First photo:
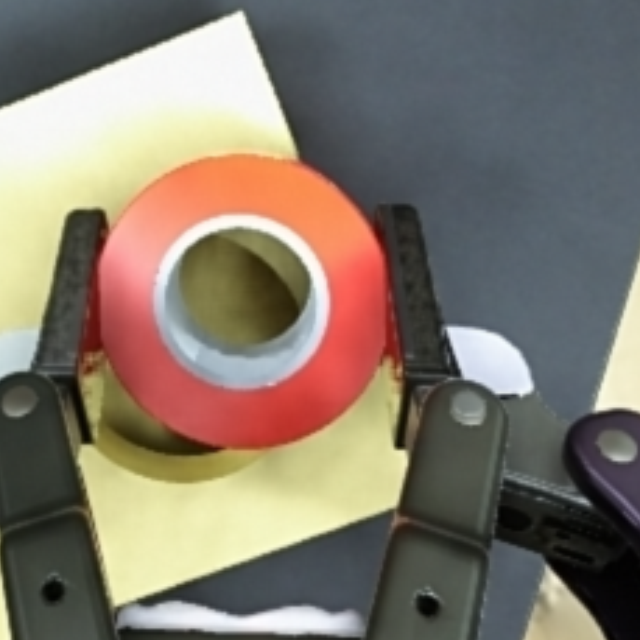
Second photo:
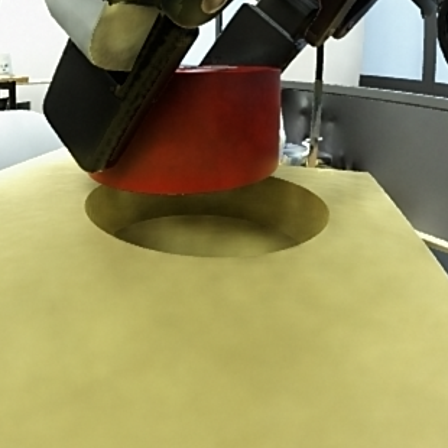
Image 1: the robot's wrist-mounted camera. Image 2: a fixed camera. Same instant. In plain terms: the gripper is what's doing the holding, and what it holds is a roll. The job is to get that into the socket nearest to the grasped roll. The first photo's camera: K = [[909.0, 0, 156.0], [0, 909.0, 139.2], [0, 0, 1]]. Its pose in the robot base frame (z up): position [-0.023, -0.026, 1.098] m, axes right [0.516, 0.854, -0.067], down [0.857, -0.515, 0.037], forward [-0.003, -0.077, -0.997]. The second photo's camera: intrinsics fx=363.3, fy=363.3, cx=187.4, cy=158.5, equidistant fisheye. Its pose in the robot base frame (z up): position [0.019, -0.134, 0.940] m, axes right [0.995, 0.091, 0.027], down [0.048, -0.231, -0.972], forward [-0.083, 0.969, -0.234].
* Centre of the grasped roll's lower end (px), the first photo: [244, 278]
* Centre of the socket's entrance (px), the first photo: [180, 356]
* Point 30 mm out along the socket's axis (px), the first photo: [173, 404]
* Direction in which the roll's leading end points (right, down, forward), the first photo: [0.13, -0.01, 0.99]
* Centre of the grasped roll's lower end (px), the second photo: [182, 160]
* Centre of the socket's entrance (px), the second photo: [207, 198]
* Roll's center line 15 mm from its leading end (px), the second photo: [180, 104]
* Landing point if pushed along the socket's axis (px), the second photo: [182, 172]
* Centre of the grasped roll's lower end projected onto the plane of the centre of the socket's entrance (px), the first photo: [244, 275]
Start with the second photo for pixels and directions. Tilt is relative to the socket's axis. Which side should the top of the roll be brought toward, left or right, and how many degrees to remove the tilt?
Right, 3°
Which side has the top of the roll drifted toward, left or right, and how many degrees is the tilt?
Left, 3°
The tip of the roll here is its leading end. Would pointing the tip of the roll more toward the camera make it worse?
No
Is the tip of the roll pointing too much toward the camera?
No
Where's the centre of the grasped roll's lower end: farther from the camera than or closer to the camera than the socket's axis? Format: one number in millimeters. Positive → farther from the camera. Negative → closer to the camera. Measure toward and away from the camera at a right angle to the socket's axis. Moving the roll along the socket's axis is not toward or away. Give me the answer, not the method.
20.3
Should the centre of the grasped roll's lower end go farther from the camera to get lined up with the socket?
No
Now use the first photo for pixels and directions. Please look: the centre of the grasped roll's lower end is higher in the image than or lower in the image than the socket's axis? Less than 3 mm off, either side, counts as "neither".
Higher
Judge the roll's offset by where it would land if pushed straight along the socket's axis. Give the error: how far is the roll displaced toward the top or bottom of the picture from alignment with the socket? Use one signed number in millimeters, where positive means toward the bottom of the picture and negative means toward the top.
-16.9 mm
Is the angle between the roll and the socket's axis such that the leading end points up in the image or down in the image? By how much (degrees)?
1° down
